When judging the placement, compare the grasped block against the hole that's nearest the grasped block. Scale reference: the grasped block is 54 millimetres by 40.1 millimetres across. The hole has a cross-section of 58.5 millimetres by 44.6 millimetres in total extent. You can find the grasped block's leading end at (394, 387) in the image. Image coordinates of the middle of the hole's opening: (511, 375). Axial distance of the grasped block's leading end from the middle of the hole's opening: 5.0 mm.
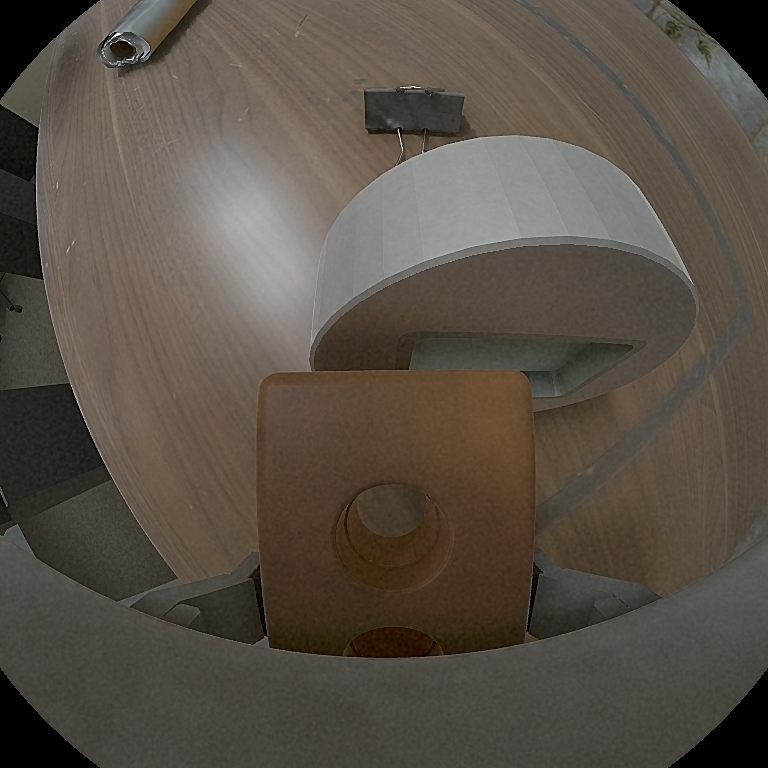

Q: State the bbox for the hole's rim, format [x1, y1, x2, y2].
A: [402, 337, 637, 399]
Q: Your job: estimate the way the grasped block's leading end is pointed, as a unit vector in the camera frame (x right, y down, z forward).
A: [-0.01, -0.98, 0.19]
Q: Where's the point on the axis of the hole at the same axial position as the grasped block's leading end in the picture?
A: (513, 392)
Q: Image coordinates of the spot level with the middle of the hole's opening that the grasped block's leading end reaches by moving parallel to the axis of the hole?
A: (393, 367)
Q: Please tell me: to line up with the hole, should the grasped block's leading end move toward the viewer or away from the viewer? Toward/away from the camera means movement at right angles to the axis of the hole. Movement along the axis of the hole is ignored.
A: away
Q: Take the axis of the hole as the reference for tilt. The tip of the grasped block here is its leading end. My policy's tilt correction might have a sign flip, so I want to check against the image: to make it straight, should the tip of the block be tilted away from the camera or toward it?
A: The tip should be tilted away from the camera.
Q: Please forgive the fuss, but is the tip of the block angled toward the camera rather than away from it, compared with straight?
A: Yes
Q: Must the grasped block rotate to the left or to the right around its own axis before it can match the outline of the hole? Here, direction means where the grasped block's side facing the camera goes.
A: right
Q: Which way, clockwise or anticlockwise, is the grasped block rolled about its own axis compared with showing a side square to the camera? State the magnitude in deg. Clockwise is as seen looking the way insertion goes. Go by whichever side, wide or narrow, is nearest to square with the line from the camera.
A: 1° clockwise
